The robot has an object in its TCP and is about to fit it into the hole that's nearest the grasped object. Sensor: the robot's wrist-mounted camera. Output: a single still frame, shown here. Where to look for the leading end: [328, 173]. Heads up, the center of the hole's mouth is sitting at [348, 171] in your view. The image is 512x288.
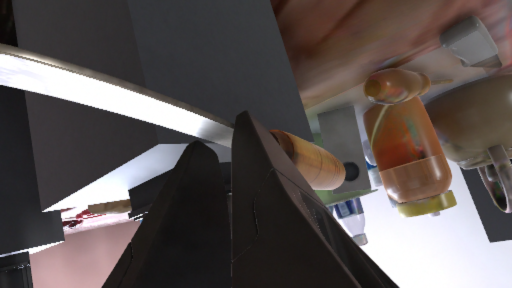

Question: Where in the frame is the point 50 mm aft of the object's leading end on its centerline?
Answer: [301, 163]

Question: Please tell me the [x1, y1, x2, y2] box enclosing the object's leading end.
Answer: [312, 156, 345, 190]

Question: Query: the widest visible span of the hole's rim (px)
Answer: 21 px

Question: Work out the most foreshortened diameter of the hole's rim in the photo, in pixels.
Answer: 20 px

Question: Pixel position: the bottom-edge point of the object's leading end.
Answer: [329, 190]

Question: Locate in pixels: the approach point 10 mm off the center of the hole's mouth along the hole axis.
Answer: [348, 171]

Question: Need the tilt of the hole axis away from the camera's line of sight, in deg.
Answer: 3°

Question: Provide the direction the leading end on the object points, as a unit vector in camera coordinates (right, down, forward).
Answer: [0.47, 0.18, 0.87]

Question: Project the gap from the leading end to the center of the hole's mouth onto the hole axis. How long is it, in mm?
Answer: Hard to tell from nearly end-on: probably 162 to 205 mm. A side view would help.

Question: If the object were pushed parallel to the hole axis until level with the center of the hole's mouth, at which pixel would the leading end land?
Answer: [347, 177]

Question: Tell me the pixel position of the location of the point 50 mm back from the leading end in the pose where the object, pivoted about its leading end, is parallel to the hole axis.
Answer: [317, 170]

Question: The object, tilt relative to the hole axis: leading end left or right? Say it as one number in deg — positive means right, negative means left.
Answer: 10

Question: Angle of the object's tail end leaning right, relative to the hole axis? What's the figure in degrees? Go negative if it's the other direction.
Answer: -10

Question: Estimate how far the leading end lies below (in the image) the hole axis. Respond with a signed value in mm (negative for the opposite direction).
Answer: 7.3

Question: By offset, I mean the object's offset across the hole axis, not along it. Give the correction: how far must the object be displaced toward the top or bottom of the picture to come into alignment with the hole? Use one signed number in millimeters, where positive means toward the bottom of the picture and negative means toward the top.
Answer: -7.3 mm

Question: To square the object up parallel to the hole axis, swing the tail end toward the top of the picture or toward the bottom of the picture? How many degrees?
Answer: down, 4°
